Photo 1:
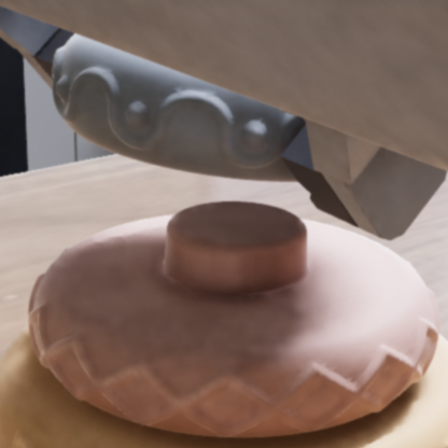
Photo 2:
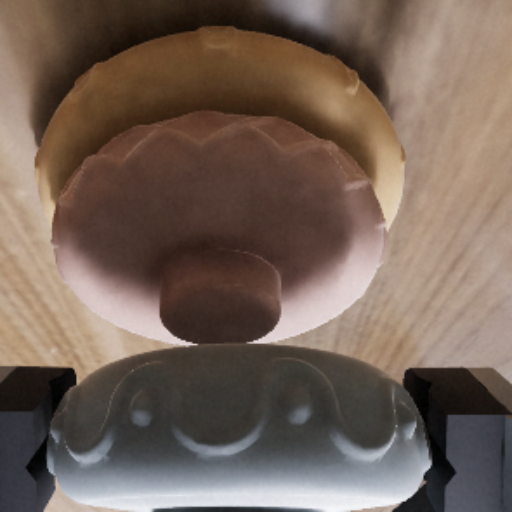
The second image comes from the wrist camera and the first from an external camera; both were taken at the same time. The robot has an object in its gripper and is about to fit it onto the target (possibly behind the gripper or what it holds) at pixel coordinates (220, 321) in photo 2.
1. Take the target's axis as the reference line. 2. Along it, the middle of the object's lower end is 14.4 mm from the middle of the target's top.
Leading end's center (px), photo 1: (219, 143)
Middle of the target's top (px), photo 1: (237, 221)
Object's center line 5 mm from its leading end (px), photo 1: (223, 115)
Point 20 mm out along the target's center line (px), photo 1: (240, 115)
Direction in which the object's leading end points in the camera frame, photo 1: [-0.14, 0.93, 0.34]
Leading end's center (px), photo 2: (237, 388)
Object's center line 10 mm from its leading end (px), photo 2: (237, 452)
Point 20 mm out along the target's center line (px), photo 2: (220, 425)
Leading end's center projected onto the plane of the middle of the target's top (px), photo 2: (235, 316)
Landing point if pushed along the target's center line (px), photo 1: (218, 219)
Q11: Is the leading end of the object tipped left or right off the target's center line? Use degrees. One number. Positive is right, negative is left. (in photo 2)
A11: 0.8
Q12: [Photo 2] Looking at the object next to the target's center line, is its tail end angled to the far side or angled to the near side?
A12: Far side
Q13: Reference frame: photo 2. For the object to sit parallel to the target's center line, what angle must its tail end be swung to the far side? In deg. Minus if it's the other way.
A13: -7.1
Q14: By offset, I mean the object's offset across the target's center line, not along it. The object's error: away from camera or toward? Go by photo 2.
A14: Toward the camera.
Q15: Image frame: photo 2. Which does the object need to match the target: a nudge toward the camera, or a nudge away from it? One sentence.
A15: It needs a nudge away from the camera.
